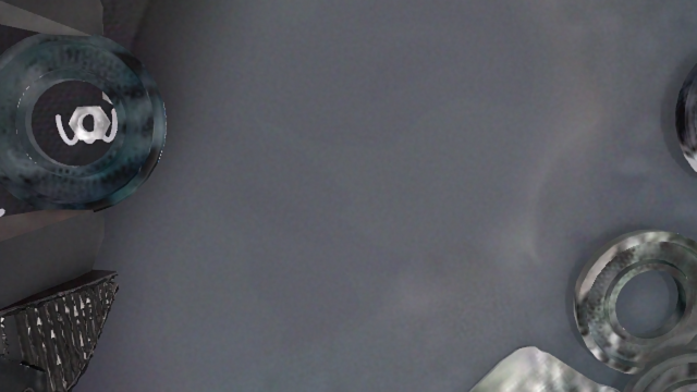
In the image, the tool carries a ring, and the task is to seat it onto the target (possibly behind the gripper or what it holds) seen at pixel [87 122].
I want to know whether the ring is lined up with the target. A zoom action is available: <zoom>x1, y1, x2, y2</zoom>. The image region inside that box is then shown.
<zoom>0, 0, 260, 260</zoom>
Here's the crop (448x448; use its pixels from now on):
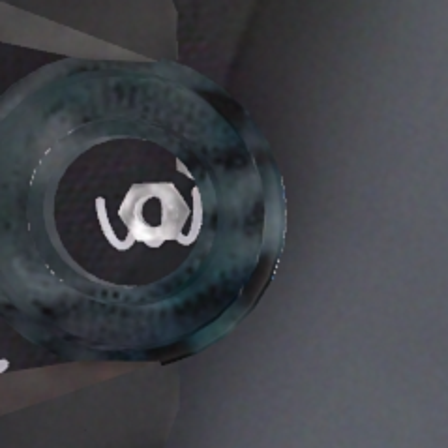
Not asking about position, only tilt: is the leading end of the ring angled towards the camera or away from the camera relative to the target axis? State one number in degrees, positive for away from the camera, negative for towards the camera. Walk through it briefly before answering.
Leading end at (131,212)
10 mm back along its center line: (114,210)
If it were straight, that would be at (111,211)
The difference has a component of 3.1 px towards the camera
At about 7.05 px/mm, that's 3.1 / 7.05 = 0.4 mm
Its rear end leans asin(0.4 / 10) = 2° that way, so its leading end points away from the camera
So: 2
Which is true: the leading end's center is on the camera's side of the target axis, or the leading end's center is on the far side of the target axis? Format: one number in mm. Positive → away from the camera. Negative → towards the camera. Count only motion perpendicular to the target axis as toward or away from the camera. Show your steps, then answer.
Leading end at (131,212), target at (150,210)
Gap along the axis ≈ 3.8 mm
Pushed straight on, it lands at (138,212)
Its miss has a component of 11.7 px away from the camera
Scale that way ≈ 6.52 px/mm
Offset = 11.7 / 6.52 = 1.8 mm
So: 1.8
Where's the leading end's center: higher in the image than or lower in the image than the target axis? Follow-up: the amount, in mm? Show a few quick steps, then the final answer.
Leading end at (131,212), target at (150,210)
Gap along the axis ≈ 3.8 mm
Pushed straight on, it lands at (138,212)
Its miss has a component of 2.7 px down in the image
Scale that way ≈ 6.34 px/mm
Offset = 2.7 / 6.34 = 0.4 mm
So: Lower, 0.4 mm
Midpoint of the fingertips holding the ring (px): (164,213)
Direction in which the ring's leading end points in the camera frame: [-0.14, -0.08, 0.99]
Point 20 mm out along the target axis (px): (111,208)
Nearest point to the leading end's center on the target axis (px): (143,210)
